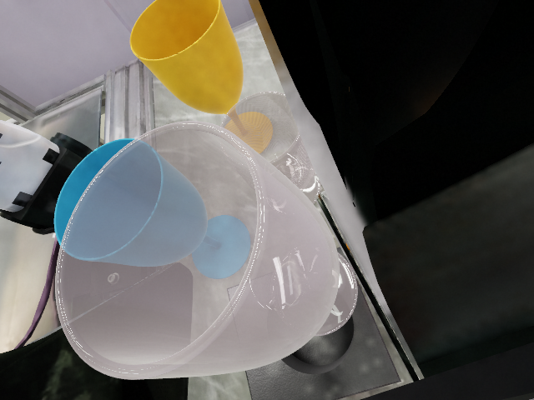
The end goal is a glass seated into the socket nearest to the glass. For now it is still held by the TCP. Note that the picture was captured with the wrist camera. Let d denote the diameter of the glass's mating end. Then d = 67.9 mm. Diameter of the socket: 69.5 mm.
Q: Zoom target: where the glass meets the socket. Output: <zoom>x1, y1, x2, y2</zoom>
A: <zoom>130, 70, 460, 400</zoom>
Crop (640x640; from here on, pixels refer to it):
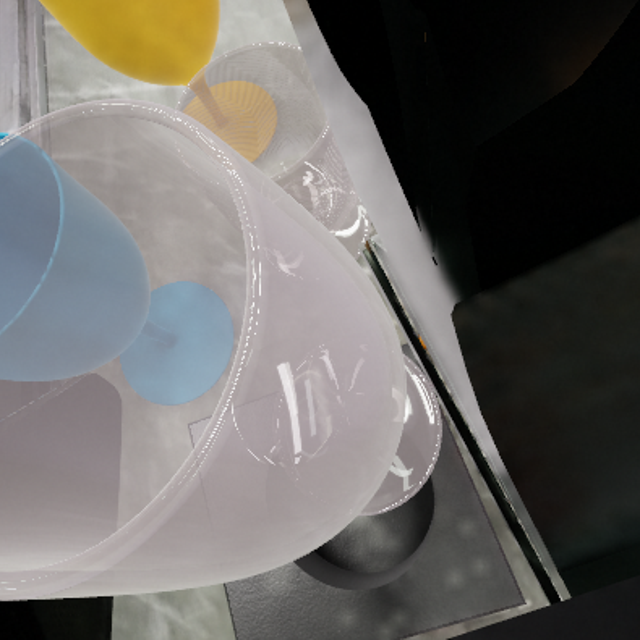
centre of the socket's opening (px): (346, 492)
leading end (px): (353, 421)
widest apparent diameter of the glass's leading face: 178 px
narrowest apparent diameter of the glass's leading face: 166 px
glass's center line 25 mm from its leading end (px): (337, 416)
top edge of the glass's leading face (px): (348, 338)
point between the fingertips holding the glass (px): (209, 296)
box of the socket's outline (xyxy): [265, 405, 434, 590]
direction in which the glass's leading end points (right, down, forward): [0.37, 0.36, 0.86]
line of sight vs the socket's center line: 9°

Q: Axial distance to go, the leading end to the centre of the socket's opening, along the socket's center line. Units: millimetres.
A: Unclear from nearly end-on: roughly 5 to 30 mm. A look from the side would settle it.
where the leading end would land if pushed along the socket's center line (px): (358, 423)

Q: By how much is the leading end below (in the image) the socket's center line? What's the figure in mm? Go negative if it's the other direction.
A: -27.0

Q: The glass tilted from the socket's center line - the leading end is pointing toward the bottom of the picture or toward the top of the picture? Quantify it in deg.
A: 1° down
